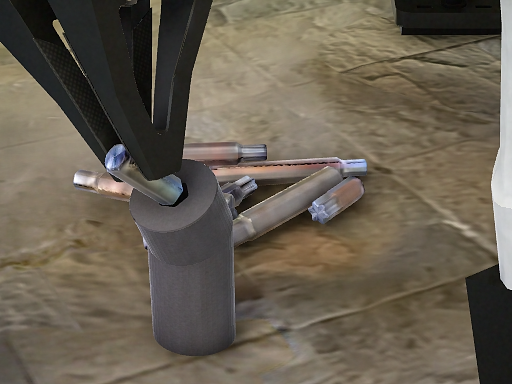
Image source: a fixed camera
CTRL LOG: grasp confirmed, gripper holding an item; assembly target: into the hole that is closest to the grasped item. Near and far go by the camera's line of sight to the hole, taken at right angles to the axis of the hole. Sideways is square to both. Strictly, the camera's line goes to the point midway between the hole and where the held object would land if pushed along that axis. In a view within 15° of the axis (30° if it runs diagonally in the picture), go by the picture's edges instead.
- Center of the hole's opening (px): [172, 194]
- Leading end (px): [172, 192]
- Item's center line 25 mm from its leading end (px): [124, 162]
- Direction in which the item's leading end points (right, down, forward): [0.59, 0.40, 0.70]
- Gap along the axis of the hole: 2 mm
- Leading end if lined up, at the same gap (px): [171, 190]
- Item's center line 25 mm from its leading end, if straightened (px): [150, 147]
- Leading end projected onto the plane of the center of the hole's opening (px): [173, 195]
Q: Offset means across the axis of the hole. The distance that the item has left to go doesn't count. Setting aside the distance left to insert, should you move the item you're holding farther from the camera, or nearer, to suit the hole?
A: Farther
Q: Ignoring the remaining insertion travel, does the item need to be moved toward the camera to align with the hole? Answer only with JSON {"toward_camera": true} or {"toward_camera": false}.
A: {"toward_camera": false}
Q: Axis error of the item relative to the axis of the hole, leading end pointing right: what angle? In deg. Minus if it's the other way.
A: +24
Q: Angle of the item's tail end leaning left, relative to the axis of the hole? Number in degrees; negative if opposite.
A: +24
